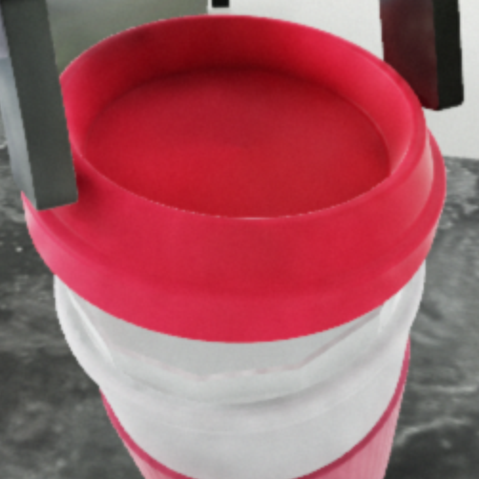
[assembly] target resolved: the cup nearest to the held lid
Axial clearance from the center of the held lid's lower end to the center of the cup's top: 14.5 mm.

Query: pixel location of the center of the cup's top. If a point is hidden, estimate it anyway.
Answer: (238, 226)
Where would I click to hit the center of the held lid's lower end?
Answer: (237, 187)
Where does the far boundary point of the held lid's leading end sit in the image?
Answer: (217, 79)
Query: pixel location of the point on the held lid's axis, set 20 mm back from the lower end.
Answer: (242, 114)
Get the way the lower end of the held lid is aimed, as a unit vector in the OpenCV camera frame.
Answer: [-0.12, 0.80, 0.59]
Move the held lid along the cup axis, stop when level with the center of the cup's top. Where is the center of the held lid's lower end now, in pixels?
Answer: (243, 228)
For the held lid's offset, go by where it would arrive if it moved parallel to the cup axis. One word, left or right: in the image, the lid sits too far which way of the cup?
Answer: right
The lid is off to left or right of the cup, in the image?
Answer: Right
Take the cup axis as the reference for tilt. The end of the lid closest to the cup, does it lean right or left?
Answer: It leans left.
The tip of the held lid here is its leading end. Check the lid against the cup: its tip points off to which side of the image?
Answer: Left
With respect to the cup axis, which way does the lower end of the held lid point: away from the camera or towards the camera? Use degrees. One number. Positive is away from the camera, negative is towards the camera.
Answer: -8
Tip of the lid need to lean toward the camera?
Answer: No
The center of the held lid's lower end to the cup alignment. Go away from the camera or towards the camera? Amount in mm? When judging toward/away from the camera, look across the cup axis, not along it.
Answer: away, 0.8 mm
